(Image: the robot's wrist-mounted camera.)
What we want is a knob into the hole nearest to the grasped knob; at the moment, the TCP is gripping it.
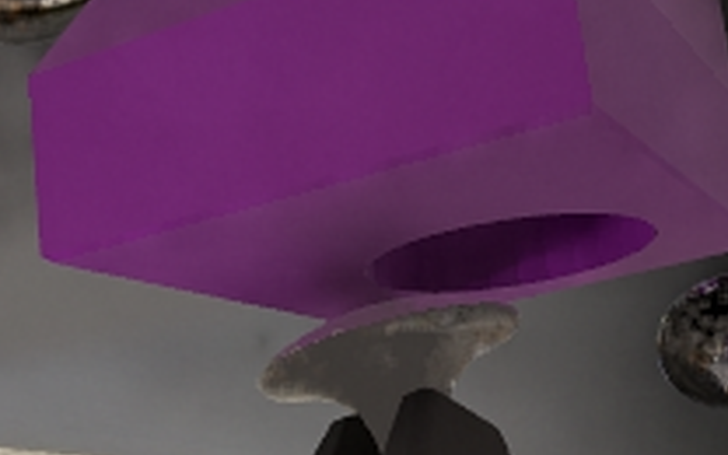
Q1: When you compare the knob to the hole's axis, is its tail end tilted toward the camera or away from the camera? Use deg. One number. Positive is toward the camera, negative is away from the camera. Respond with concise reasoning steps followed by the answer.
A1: If it were straight, the knob would be seen about 78° from end-on
It's seen about 77° from end-on
Its tail end leans 78 - 77 = 1° toward the camera, so its leading end points away from the camera
=> +1
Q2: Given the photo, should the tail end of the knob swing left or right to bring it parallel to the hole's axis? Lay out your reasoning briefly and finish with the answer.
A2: Leading end at (381, 309)
10 mm back along its center line: (403, 393)
If it were straight, that would be at (392, 396)
The difference has a component of 11.6 px right
At about 8.95 px/mm, that's 11.6 / 8.95 = 1.3 mm
Its tail end leans asin(1.3 / 10) = 7° that way, so its leading end points left
=> left
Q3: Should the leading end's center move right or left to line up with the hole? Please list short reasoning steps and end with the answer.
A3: Leading end at (381, 309), hole at (511, 256)
Gap along the axis ≈ 4.4 mm
Pushed straight in, it lands at (376, 271)
Its miss has a component of 135.8 px left
Scale that way ≈ 8.68 px/mm
Offset = 135.8 / 8.68 = 15.6 mm
=> right
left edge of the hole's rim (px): (365, 276)
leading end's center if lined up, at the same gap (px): (517, 293)
